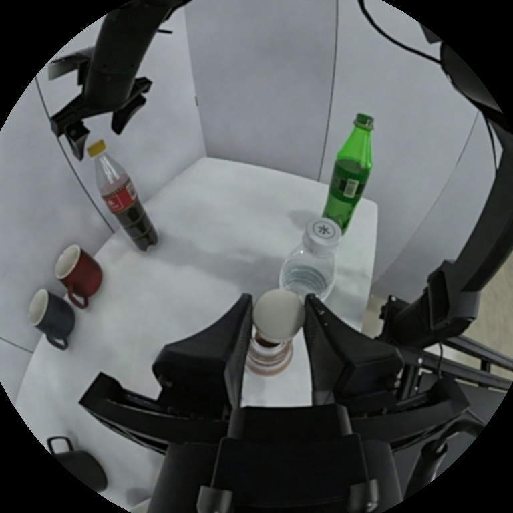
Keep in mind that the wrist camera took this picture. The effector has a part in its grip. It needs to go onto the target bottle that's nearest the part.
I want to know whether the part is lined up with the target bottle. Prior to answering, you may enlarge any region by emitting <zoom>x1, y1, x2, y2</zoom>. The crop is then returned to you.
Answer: <zoom>220, 280, 320, 380</zoom>
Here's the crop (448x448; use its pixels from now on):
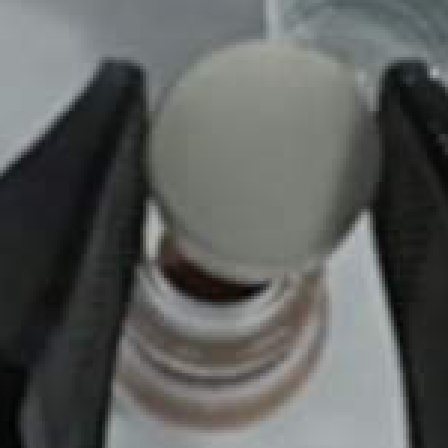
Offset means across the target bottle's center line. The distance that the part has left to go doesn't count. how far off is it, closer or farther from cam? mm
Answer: farther, 9.4 mm
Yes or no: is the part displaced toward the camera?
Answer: No
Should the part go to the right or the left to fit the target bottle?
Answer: It should go to the left.
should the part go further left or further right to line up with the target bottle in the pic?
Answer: further left
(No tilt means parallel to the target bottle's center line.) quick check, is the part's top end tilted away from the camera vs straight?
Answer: no
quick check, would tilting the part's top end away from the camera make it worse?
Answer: no
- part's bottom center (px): (259, 175)
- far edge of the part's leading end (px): (276, 75)
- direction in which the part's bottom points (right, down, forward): [0.06, 0.53, 0.84]
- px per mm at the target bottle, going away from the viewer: 6.6
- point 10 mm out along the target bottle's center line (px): (223, 218)
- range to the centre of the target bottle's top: 13.0 cm
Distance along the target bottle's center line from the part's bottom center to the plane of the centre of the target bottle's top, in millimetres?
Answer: Hard to tell from nearly end-on: about 0 to 11 mm. A side view would settle it.
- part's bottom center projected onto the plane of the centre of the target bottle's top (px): (258, 179)
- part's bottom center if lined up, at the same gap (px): (221, 231)
